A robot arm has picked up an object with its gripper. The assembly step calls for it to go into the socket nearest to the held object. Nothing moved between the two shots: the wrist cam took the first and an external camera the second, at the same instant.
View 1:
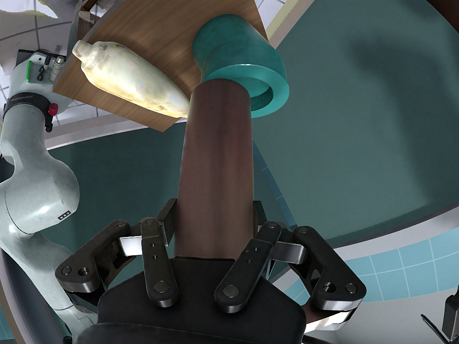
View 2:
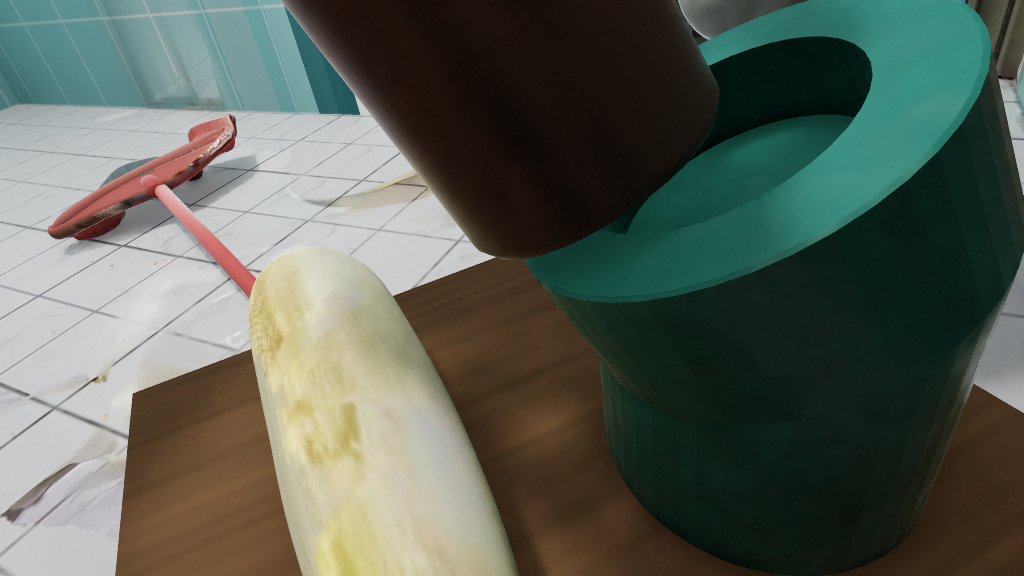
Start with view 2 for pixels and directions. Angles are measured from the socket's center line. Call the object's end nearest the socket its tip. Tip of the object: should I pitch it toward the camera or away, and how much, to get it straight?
Away, 6°

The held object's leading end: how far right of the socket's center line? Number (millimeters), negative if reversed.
-25.8

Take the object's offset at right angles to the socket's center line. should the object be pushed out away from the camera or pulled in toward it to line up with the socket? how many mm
pulled in toward the camera, 2.2 mm
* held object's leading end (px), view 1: [220, 98]
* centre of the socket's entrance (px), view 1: [244, 96]
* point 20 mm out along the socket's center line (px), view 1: [244, 111]
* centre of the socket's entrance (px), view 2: [707, 130]
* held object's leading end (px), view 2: [592, 173]
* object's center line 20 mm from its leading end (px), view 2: [545, 99]
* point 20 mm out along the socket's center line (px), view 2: [667, 52]
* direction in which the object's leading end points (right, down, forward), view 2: [0.57, 0.72, 0.39]
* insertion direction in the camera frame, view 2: [0.56, 0.67, 0.48]
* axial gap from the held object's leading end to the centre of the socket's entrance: 4.9 mm
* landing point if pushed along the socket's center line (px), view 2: [603, 188]
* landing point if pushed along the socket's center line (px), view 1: [220, 94]

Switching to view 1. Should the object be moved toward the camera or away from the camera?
away from the camera

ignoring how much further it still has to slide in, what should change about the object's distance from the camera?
make it farther
